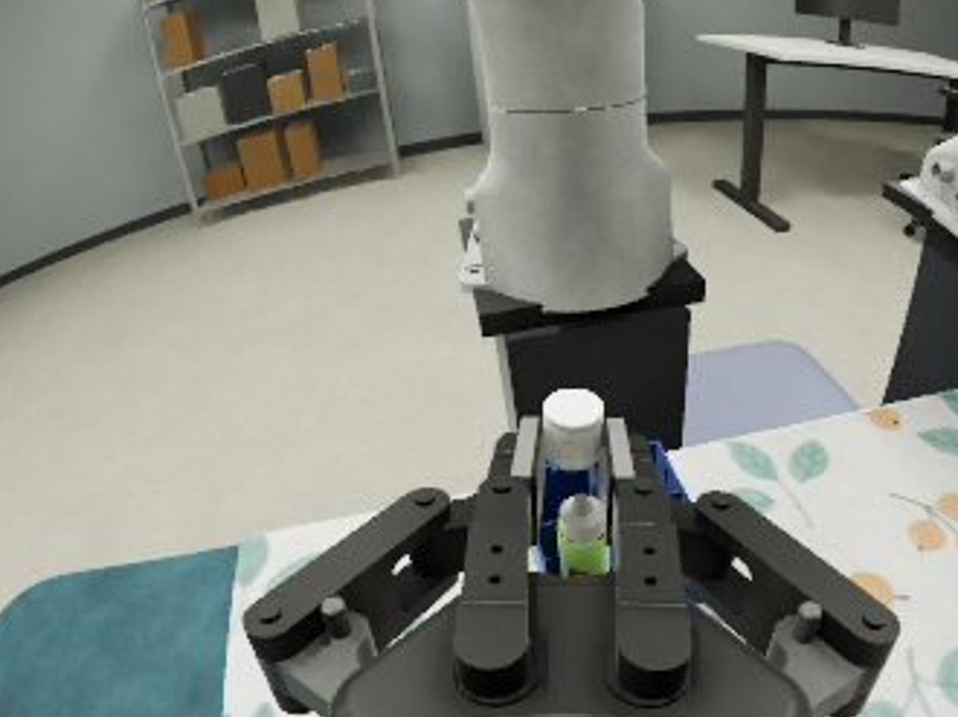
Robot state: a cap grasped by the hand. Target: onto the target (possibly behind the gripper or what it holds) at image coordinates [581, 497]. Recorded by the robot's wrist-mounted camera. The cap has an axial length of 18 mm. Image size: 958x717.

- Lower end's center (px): [572, 451]
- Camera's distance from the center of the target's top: 20.3 cm
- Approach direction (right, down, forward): [0.06, 0.74, 0.67]
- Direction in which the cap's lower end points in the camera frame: [-0.01, 0.73, 0.69]
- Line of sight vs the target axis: 43°
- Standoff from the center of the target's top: 16.0 mm
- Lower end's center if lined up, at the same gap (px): [578, 461]
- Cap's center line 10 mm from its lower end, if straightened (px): [570, 426]
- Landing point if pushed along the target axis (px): [575, 487]
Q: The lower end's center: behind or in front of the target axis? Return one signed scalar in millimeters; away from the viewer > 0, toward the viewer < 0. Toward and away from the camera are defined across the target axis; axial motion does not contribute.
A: 5.0
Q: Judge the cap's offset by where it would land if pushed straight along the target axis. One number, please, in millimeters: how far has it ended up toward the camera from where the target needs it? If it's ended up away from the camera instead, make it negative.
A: -5.0 mm
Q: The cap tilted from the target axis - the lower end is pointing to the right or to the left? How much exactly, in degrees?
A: 4° left
